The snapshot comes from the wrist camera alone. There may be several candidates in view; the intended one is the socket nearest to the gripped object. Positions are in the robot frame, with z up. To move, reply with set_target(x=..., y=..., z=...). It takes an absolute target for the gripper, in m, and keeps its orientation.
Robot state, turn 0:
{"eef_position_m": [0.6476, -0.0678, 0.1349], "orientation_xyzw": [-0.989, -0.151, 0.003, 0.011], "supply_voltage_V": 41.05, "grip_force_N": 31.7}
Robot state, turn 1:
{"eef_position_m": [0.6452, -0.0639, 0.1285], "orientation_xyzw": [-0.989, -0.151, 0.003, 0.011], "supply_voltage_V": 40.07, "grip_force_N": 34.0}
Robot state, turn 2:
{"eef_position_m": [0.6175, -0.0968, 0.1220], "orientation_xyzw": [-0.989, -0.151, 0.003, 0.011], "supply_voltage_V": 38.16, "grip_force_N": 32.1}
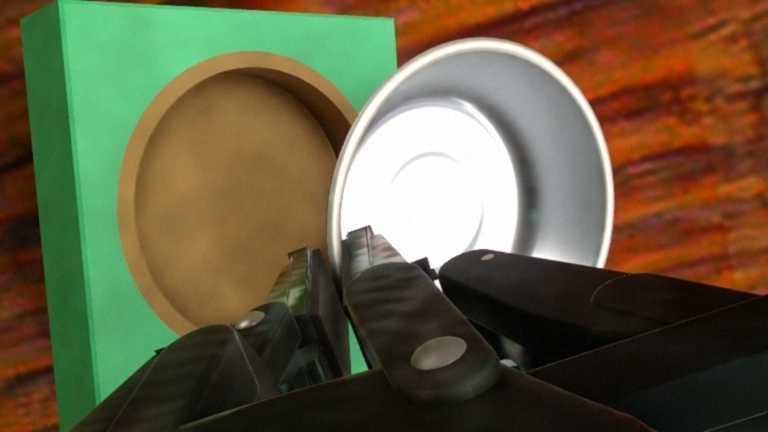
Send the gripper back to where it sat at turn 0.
set_target(x=0.6476, y=-0.0678, z=0.1349)

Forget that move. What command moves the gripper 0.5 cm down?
set_target(x=0.6175, y=-0.0968, z=0.1170)
